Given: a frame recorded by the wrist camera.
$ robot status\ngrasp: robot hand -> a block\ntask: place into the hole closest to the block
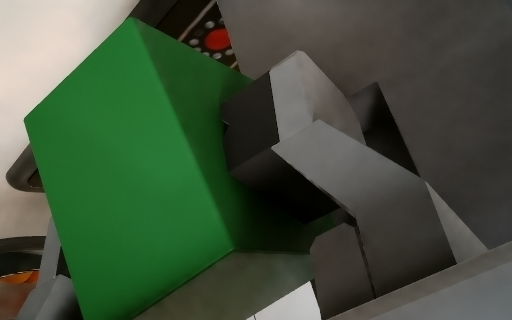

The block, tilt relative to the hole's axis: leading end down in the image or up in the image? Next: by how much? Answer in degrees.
Up, 2°
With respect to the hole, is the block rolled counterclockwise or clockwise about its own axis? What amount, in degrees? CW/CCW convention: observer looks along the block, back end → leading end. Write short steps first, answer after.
Across its leading end, its midline runs from x=213, y=120 to x=294, y=291
Matched to the hole, that would run from x=221, y=114 to x=284, y=296
So it's rolled about 7° counterclockwise
Answer: Counterclockwise, 7°
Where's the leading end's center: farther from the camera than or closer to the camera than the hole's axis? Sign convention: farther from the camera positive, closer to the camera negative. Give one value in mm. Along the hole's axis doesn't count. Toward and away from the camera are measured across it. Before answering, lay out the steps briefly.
Leading end at x=250, y=199, hole at x=356, y=179
Gap along the axis ≈ 29.8 mm
Pushed straight in, it lands at x=322, y=218
Its miss has a component of 20.3 px farther from the camera
Scale that way ≈ 3.88 px/mm
Offset = 20.3 / 3.88 = 5.2 mm
Answer: 5.2
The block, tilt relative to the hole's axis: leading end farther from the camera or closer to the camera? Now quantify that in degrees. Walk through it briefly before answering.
Leading end at x=250, y=199
30 mm back along its center line: x=143, y=180
If it were straight, that would be at x=138, y=170
The difference has a component of 7.6 px closer to the camera
At about 4.69 px/mm, that's 7.6 / 4.69 = 1.6 mm
Its back end leans asin(1.6 / 30) = 3° that way, so its leading end points farther from the camera
Answer: Farther, 3°
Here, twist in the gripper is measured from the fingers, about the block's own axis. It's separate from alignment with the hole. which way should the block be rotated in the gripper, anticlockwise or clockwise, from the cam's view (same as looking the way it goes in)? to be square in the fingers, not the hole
clockwise
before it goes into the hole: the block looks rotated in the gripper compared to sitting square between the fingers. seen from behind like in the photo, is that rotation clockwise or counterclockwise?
counterclockwise
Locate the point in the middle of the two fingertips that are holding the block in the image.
x=194, y=151
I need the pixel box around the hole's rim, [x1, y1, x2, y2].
[284, 80, 446, 282]
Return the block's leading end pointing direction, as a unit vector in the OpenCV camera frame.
[0.52, 0.16, 0.84]
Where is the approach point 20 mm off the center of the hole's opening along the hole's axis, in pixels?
x=315, y=162
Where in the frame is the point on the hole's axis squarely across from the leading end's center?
x=291, y=151
